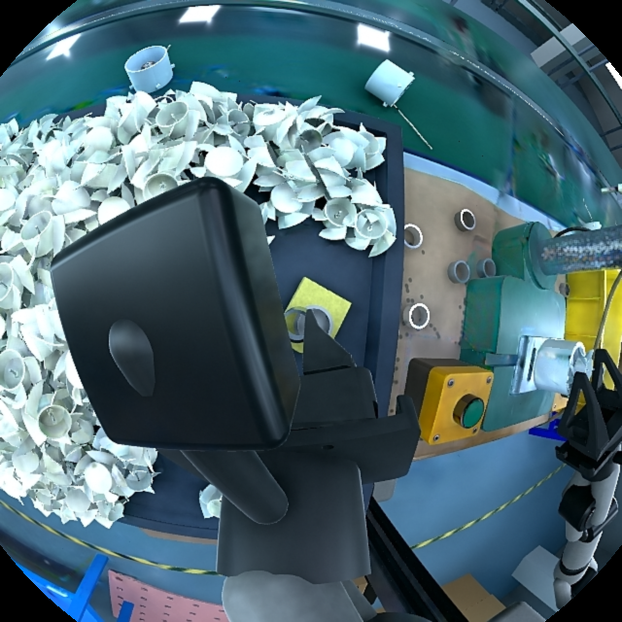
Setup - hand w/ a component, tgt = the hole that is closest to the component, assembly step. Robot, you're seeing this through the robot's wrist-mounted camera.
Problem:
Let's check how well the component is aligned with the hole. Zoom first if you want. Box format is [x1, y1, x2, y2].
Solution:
[230, 280, 350, 400]
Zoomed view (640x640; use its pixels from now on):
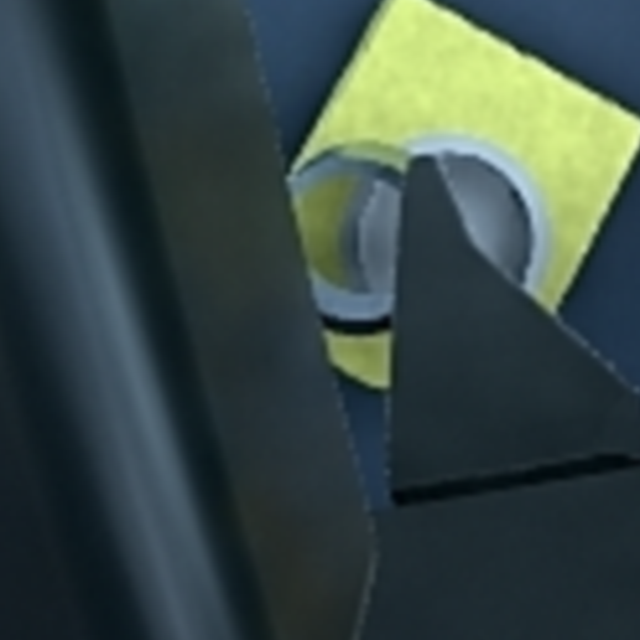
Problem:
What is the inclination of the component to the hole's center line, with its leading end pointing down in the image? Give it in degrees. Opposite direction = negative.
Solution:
-11
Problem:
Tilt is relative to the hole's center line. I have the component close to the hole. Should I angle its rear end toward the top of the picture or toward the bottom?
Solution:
Top
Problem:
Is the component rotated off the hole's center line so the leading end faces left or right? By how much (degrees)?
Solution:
right, 17°
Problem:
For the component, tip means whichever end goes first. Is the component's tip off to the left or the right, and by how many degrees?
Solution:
The right, 17°
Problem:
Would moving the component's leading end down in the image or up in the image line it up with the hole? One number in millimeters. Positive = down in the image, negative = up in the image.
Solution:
+3
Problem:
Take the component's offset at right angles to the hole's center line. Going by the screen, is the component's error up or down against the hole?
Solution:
The error is up on the screen.
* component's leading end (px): [366, 226]
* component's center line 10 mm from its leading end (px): [355, 245]
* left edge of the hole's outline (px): [358, 242]
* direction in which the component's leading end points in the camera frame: [0.11, -0.20, 0.97]
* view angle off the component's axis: 17°
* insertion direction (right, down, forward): [-0.20, -0.01, 0.98]
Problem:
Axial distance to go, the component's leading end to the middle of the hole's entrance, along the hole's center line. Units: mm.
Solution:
Hard to tell from nearly end-on: about 1 to 22 mm. A side view would help.
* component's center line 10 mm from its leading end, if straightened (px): [379, 230]
